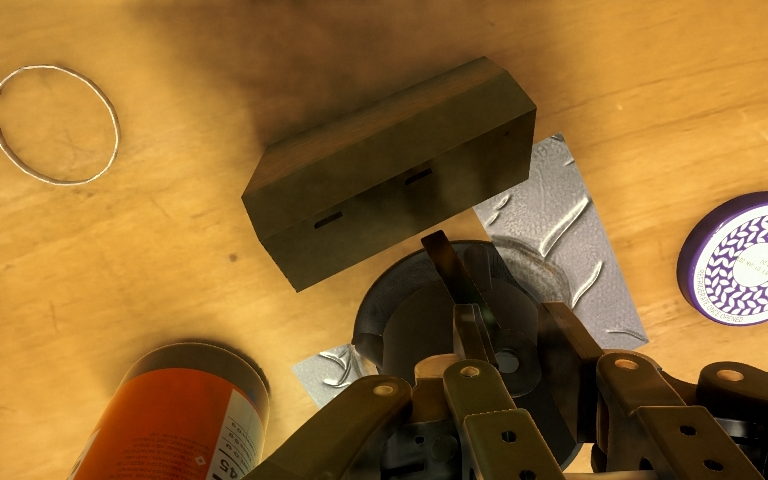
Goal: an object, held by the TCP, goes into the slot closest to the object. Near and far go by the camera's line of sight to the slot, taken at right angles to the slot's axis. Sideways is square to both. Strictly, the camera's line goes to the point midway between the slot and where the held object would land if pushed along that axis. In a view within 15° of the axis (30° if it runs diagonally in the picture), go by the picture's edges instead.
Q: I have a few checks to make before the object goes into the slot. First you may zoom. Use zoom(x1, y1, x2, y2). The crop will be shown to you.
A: zoom(330, 150, 510, 330)
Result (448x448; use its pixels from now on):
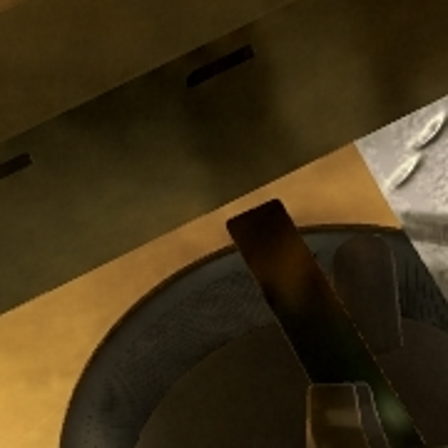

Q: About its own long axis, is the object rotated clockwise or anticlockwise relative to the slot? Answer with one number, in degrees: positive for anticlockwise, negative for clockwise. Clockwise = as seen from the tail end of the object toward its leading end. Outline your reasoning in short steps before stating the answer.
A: Across its leading end, its midline runs from (223, 221) to (278, 197)
Matched to the slot, that would run from (223, 222) to (278, 195)
So it's rolled about 6° clockwise
=> -6

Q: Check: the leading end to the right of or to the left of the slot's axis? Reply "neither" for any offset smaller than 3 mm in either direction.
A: Left

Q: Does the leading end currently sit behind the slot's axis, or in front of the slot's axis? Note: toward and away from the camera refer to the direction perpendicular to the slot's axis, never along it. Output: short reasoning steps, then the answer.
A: Leading end at (251, 209), slot at (220, 65)
Gap along the axis ≈ 16.3 mm
Pushed straight in, it lands at (196, 117)
Its miss has a component of 31.7 px away from the viewer
Scale that way ≈ 3.94 px/mm
Offset = 31.7 / 3.94 = 8.0 mm
=> Behind

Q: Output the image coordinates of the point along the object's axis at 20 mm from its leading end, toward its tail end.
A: (325, 334)

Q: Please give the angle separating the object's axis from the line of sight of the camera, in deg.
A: 66°

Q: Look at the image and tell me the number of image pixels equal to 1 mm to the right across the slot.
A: 7.7

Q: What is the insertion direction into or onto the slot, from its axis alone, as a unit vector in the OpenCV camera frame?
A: [-0.42, -0.77, 0.48]

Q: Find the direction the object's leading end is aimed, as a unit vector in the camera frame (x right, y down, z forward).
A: [-0.43, -0.79, 0.44]

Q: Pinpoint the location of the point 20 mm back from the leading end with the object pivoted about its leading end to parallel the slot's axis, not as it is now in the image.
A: (324, 332)

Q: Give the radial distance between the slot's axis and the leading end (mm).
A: 10.3 mm
